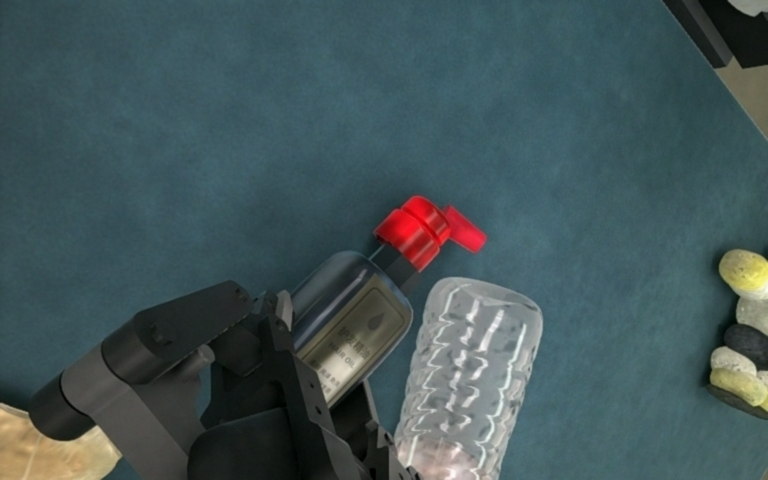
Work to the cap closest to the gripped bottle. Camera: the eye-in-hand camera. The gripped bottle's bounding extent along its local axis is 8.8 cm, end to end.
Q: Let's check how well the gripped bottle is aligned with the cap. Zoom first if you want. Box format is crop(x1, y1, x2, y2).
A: crop(230, 150, 470, 390)
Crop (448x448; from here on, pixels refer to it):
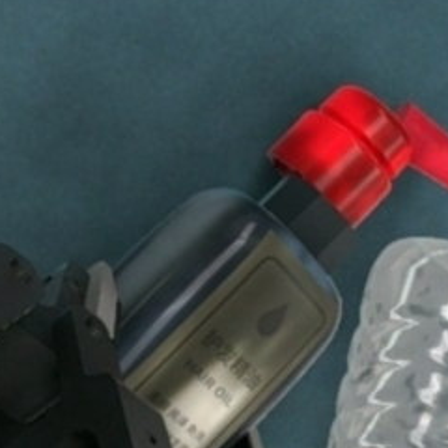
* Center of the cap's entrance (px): [308, 192]
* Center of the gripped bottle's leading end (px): [323, 208]
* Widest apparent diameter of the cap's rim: 102 px
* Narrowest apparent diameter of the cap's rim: 13 px
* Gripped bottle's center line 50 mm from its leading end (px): [181, 352]
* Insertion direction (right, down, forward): [0.69, -0.71, 0.13]
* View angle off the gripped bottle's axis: 79°
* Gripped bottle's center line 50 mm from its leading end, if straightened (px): [183, 353]
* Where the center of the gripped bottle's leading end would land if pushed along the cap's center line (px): [328, 203]
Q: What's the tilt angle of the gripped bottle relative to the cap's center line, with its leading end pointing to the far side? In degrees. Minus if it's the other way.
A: 4
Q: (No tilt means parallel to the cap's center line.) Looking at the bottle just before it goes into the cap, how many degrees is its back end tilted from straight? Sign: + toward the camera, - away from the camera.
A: +4°
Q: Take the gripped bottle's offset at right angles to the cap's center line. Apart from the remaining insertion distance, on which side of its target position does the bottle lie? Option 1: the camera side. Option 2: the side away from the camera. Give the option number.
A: 1
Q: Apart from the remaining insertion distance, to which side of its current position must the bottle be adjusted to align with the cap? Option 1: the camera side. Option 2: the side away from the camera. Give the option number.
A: 2
